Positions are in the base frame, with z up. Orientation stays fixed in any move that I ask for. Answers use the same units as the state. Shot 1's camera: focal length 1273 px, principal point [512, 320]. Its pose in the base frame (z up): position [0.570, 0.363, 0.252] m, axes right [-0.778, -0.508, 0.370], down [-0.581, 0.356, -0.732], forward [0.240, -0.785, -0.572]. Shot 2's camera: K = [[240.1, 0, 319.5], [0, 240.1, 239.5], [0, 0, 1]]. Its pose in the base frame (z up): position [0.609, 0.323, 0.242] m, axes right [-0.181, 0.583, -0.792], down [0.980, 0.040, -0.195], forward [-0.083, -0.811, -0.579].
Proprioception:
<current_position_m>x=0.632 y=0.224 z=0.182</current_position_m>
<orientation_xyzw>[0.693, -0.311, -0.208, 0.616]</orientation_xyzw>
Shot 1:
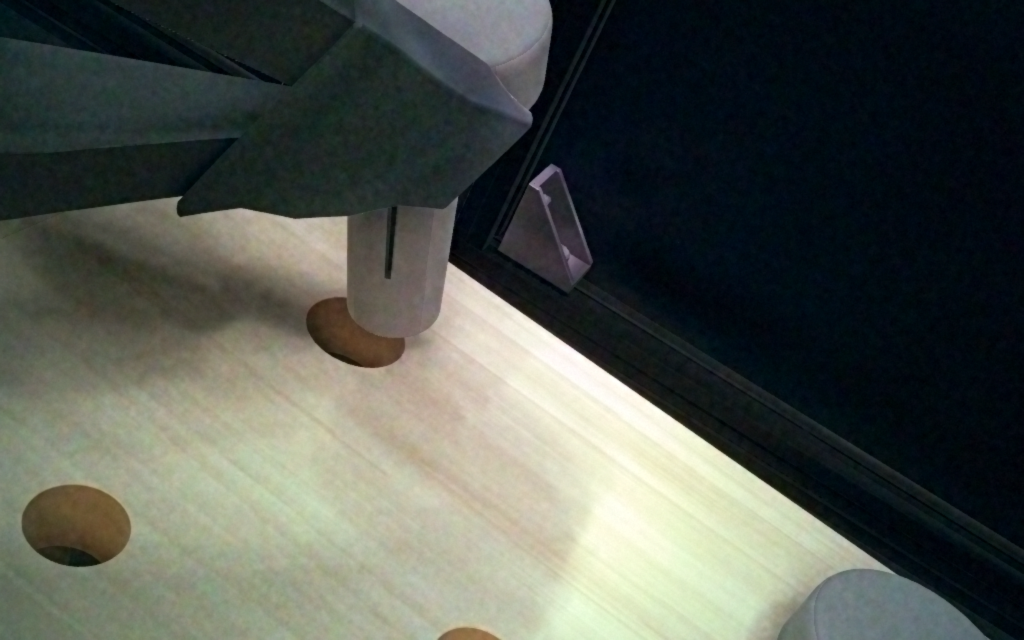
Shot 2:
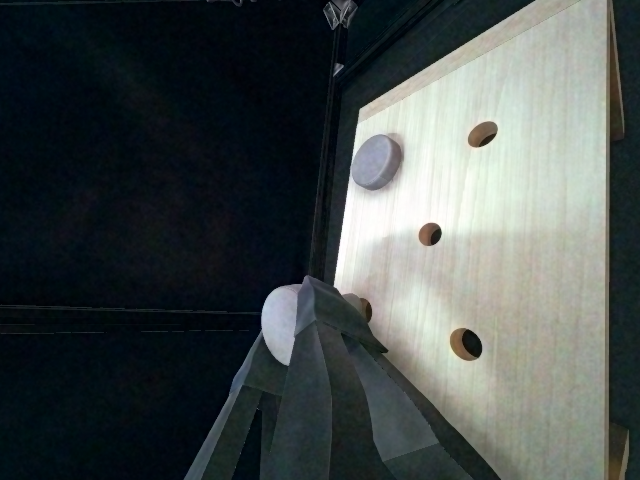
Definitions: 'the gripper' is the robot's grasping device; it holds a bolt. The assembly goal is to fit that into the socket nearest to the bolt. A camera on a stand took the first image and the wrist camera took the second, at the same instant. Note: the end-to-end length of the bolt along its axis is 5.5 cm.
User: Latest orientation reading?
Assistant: [0.693, -0.311, -0.208, 0.616]

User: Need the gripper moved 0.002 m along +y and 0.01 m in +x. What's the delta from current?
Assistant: x=0.010 y=0.002 z=0.000

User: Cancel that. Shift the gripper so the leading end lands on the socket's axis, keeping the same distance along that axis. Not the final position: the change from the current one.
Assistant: x=0.003 y=0.003 z=0.000
